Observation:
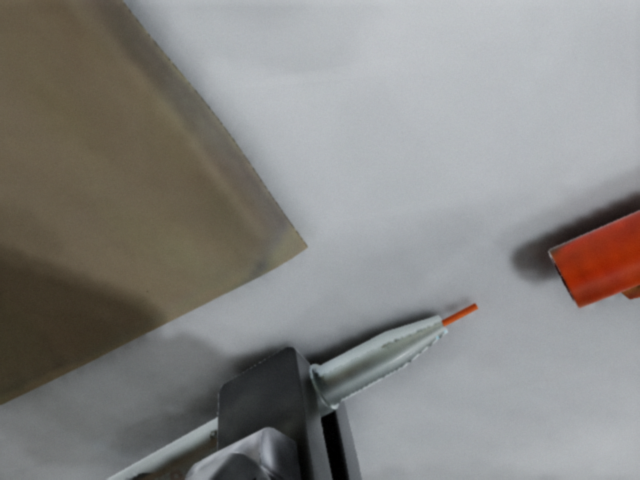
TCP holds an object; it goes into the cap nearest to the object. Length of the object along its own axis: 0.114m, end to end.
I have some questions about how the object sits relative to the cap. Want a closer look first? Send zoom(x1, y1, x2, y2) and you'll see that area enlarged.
zoom(280, 110, 640, 470)
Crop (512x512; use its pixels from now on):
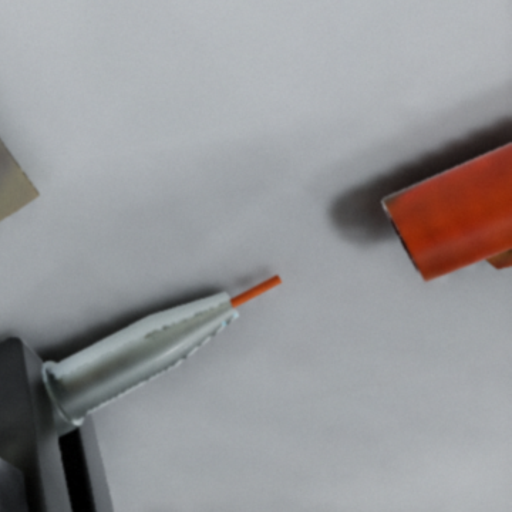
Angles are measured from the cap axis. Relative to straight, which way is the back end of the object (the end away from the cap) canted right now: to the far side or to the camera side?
Camera side
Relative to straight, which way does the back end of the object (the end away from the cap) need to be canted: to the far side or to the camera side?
Far side
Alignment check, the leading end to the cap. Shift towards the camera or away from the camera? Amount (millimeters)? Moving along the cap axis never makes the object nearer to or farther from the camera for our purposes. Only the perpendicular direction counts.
Can't tell exactly from this view: somewhere between 9.0 mm towards and 12.0 mm away. I'd look again from closer, or from another side.
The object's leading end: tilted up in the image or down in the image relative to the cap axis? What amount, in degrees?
5.3 deg up
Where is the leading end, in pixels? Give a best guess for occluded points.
(279, 278)
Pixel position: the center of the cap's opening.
(402, 240)
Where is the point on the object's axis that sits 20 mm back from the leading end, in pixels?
(162, 340)
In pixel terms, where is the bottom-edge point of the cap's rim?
(419, 273)
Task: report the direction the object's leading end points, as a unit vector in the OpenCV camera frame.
[0.83, -0.51, -0.22]
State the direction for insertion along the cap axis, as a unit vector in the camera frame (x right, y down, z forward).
[0.85, -0.43, -0.31]
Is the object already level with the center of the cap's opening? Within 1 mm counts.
no
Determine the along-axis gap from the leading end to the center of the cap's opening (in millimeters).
17.3
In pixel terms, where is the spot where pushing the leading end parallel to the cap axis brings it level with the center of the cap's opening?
(395, 229)
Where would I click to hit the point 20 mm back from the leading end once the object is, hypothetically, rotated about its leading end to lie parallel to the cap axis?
(159, 328)
